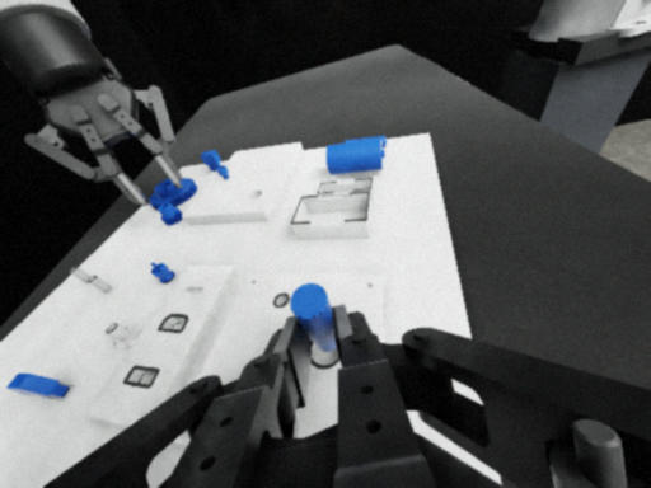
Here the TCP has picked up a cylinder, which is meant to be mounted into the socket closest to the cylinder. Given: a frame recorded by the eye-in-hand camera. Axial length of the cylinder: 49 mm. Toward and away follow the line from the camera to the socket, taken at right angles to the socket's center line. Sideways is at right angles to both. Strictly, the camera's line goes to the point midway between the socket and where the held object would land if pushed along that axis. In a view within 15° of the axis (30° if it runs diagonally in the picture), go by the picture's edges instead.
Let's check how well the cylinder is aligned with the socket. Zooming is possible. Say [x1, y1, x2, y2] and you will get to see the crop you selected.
[260, 250, 390, 380]
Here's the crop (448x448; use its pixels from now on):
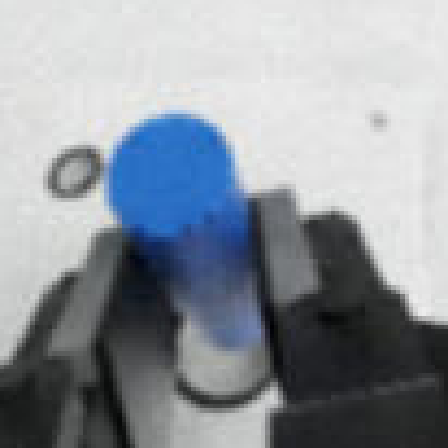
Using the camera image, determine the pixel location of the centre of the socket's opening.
[225, 343]
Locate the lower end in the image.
[233, 300]
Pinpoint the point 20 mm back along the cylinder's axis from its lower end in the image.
[211, 257]
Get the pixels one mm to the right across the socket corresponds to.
6.0
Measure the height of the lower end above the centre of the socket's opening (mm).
9
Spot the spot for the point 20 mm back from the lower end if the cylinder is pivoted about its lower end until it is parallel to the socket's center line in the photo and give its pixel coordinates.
[204, 242]
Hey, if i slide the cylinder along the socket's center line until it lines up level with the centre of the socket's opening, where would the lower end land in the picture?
[245, 323]
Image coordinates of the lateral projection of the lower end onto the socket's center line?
[212, 320]
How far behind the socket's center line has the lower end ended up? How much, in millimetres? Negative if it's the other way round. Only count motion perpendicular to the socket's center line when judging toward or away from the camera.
1
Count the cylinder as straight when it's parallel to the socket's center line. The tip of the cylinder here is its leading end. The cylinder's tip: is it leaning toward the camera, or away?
away
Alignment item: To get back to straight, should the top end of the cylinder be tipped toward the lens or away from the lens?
The top end should be tipped 8° away from the lens.
